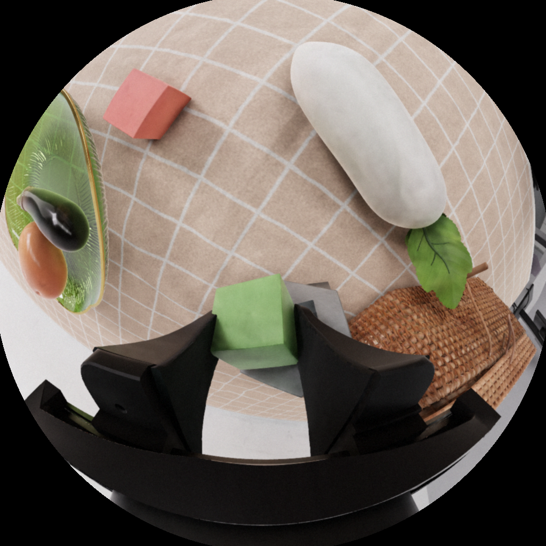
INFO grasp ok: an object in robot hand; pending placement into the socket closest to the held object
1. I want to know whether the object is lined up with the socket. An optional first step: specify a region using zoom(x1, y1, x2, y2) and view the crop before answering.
zoom(190, 230, 370, 410)
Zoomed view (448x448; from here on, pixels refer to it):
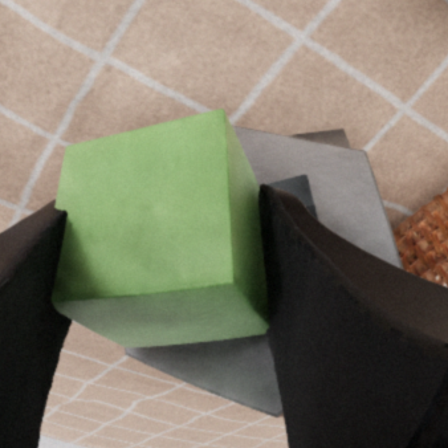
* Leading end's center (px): (197, 272)
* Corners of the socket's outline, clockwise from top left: (173, 206), (306, 173), (338, 306), (186, 337)

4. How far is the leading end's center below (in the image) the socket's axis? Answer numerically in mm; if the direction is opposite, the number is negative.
+6.4

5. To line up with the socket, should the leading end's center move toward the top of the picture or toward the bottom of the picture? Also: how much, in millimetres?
6.4 mm up

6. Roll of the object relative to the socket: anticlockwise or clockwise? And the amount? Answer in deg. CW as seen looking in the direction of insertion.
3° clockwise
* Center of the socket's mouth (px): (249, 254)
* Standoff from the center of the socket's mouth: 9.2 mm
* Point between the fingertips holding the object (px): (170, 247)

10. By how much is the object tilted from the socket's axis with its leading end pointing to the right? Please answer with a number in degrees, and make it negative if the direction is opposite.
+1
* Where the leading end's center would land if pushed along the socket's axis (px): (208, 282)
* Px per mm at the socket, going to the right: 4.0
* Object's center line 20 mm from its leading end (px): (163, 237)
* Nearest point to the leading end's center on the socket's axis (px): (241, 242)

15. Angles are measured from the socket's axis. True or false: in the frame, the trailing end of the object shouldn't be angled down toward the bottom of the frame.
False
